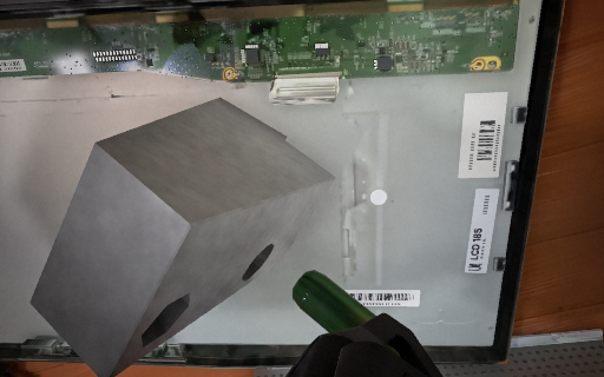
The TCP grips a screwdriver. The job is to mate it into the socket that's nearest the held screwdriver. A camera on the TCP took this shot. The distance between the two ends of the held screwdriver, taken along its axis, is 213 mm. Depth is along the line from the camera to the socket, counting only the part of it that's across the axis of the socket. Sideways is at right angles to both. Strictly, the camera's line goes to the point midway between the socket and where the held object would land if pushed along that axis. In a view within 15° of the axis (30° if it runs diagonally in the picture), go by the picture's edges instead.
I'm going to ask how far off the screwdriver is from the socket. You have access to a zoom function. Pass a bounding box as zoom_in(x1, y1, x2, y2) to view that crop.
zoom_in(220, 180, 400, 360)
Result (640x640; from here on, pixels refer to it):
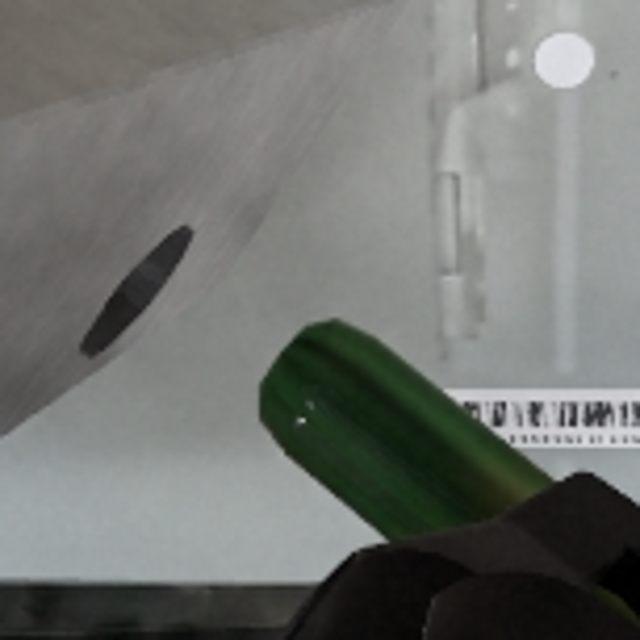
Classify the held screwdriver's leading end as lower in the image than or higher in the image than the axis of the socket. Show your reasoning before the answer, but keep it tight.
Leading end at (279, 352), socket at (138, 291)
Gap along the axis ≈ 19.0 mm
Pushed straight in, it lands at (161, 255)
Its miss has a component of 42.9 px up in the image
Scale that way ≈ 8.14 px/mm
Offset = 42.9 / 8.14 = 5.3 mm
So: Higher
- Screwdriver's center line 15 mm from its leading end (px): (377, 433)
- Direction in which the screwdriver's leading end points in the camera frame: [-0.78, -0.59, 0.21]
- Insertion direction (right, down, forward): [-0.78, -0.58, 0.24]
